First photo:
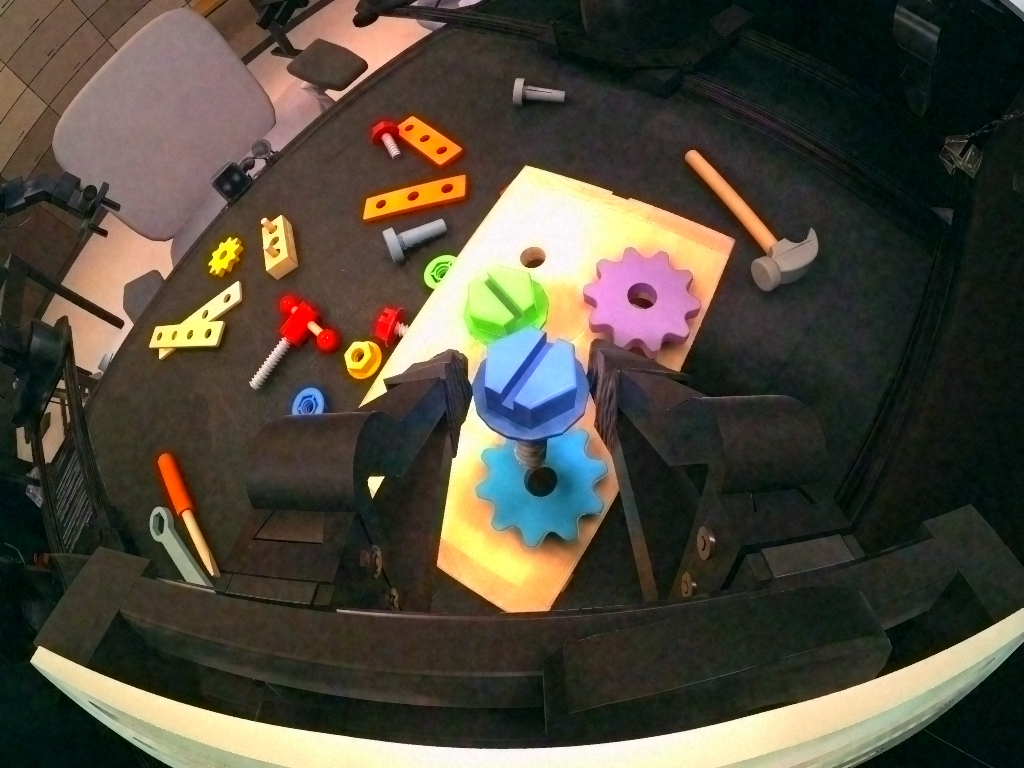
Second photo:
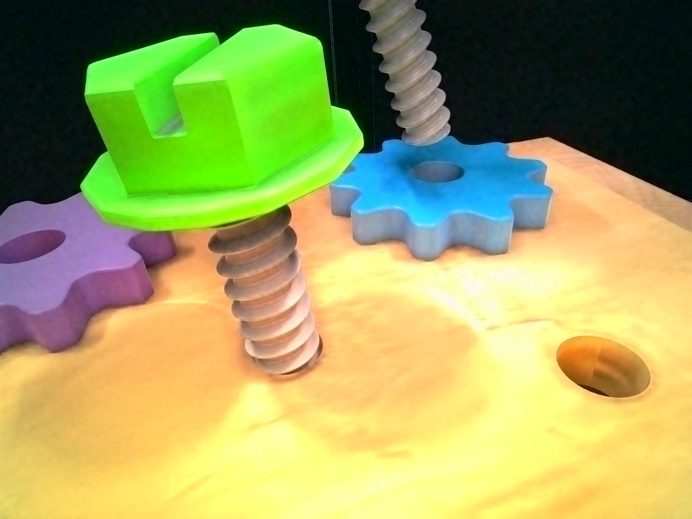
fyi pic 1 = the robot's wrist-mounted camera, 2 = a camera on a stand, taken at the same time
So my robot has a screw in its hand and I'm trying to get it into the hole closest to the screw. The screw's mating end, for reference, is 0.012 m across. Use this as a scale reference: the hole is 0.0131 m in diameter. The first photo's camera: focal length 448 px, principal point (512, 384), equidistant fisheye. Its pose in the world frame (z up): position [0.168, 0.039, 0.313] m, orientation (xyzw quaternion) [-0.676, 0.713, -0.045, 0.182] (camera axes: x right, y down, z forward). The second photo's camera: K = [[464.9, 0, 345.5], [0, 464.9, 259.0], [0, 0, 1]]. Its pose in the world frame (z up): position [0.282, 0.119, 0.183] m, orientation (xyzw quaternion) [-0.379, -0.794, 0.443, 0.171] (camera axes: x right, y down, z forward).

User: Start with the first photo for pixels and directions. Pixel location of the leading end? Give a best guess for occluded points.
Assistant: (531, 457)

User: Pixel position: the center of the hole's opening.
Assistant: (540, 480)

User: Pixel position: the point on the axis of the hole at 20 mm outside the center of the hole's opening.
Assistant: (532, 474)

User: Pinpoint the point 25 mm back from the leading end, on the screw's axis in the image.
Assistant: (532, 425)

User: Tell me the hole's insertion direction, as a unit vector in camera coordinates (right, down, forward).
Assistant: [0.20, 0.31, 0.93]

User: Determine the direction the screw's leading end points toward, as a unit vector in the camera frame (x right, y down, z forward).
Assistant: [0.03, 0.55, 0.83]

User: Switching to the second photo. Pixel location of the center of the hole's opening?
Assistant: (436, 171)

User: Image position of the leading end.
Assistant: (426, 136)

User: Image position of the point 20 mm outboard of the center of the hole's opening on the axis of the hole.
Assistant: (440, 87)

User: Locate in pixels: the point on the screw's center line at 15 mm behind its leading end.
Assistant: (407, 71)

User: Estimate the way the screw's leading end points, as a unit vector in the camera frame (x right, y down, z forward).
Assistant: [0.35, 0.73, 0.58]

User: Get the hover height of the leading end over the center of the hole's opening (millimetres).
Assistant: 11.3

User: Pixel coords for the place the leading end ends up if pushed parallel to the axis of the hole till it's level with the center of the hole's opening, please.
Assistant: (425, 183)

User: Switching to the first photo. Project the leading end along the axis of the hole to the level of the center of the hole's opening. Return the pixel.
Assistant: (536, 461)

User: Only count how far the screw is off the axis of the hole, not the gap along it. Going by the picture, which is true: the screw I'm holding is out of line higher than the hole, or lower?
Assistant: higher

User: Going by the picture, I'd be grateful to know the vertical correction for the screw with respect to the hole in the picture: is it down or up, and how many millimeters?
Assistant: Down, 7.7 mm

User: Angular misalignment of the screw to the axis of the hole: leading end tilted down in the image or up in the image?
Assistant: down

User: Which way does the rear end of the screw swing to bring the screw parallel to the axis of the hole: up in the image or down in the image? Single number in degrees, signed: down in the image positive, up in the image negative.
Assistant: 15.2

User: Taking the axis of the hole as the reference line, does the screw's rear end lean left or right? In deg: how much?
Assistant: 9.2 deg right

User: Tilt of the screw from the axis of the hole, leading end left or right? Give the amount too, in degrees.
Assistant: 9.2 deg left

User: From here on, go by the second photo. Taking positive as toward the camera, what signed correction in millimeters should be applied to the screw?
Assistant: -7.4 mm
